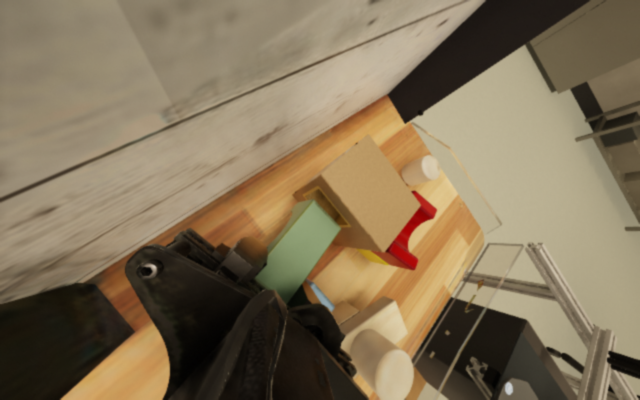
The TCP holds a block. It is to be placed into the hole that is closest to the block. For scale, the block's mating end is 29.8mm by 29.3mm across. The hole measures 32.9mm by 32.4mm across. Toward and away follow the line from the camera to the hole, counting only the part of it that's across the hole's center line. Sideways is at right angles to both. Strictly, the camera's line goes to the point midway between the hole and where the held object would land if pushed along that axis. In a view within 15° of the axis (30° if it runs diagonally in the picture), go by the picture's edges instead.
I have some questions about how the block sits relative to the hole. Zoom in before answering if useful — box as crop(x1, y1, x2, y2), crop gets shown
crop(210, 110, 380, 280)
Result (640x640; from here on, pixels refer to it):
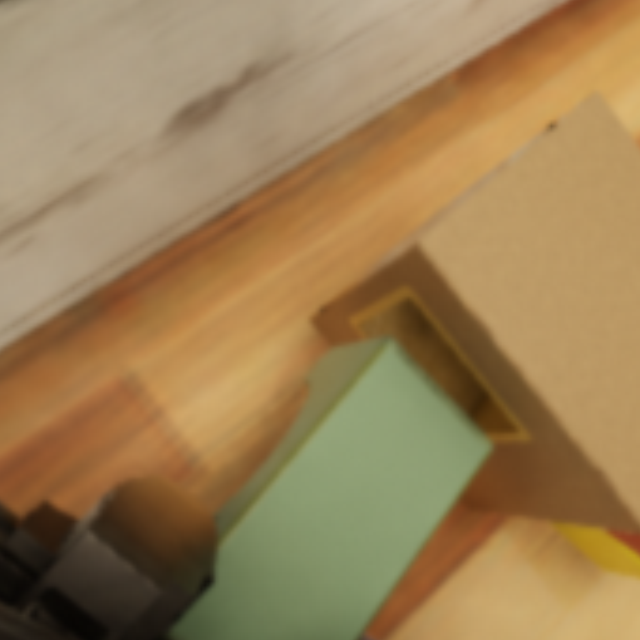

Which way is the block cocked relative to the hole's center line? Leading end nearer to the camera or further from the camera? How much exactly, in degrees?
0.1 degrees further

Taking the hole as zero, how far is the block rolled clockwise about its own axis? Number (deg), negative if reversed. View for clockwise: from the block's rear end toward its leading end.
6.4

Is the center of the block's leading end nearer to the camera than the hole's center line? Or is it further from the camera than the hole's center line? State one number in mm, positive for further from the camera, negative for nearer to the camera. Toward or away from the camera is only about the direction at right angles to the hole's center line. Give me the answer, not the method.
-2.7

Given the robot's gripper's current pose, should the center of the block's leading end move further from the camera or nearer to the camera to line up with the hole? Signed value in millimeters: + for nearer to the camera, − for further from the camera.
-2.7

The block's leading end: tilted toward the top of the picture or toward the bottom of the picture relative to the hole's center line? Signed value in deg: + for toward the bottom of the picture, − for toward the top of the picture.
-7.3

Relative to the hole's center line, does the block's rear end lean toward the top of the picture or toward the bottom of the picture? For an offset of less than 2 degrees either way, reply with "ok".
down

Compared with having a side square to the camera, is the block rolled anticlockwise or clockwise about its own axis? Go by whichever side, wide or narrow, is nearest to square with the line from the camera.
clockwise

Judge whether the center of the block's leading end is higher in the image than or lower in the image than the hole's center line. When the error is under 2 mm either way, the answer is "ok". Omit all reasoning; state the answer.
ok

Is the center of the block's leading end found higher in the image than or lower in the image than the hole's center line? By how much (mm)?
0.4 mm higher

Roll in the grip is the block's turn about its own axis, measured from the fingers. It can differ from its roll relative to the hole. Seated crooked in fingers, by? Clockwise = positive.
+5.9°

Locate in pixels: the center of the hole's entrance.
(432, 374)

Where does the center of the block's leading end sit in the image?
(411, 391)

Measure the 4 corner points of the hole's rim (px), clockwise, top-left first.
(356, 325), (410, 296), (521, 432), (449, 437)

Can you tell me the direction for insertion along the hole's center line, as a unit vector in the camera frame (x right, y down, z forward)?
[0.68, -0.63, 0.38]

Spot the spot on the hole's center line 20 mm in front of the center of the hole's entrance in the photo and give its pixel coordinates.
(362, 440)

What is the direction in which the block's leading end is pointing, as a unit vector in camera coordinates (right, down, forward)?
[0.59, -0.71, 0.38]

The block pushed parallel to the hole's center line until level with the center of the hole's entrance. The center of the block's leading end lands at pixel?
(434, 369)

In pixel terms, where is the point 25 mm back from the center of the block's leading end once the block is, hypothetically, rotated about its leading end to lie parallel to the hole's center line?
(318, 479)

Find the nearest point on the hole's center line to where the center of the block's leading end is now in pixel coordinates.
(409, 396)
